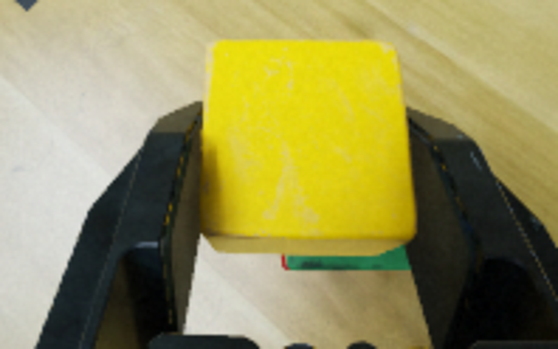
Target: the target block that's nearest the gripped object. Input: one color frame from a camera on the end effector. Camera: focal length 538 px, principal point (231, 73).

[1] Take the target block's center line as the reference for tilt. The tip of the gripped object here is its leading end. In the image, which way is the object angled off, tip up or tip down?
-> Tip down
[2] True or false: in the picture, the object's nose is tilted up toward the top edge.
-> False
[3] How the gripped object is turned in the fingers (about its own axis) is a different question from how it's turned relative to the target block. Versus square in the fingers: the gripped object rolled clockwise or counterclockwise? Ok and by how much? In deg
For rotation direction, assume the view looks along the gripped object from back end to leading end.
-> counterclockwise, 1.2°
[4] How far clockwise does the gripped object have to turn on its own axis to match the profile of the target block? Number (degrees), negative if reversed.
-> -1.5
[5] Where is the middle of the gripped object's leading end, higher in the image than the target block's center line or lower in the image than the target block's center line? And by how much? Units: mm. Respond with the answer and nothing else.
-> higher, 4.9 mm
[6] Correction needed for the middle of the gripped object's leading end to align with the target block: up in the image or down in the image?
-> down
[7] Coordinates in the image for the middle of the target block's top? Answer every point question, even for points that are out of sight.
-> (355, 196)
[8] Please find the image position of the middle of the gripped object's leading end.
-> (292, 174)
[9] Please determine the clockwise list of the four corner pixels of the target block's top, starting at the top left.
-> (281, 128), (419, 125), (435, 270), (287, 271)
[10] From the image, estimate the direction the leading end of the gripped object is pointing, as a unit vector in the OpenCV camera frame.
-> [0.04, 0.39, 0.92]
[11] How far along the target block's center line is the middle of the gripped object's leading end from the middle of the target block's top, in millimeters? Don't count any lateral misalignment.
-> Hard to tell when looking along the axis: roughly 9 to 26 mm. A look from the side would settle it.
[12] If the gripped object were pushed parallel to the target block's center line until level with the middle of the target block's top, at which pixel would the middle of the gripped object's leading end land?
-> (290, 179)
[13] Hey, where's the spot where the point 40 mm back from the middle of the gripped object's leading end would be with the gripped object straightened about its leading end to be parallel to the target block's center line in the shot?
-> (299, 157)
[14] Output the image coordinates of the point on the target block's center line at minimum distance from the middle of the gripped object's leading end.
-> (364, 193)
